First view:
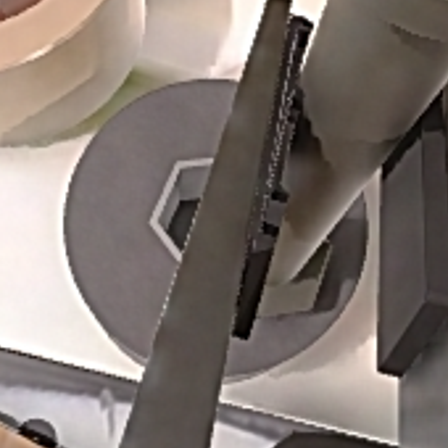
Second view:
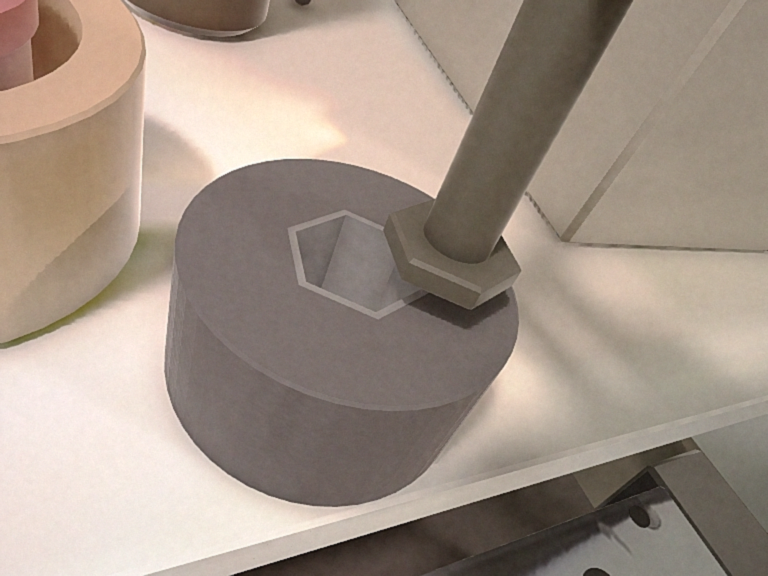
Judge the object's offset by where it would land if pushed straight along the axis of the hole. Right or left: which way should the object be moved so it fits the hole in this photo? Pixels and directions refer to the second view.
left
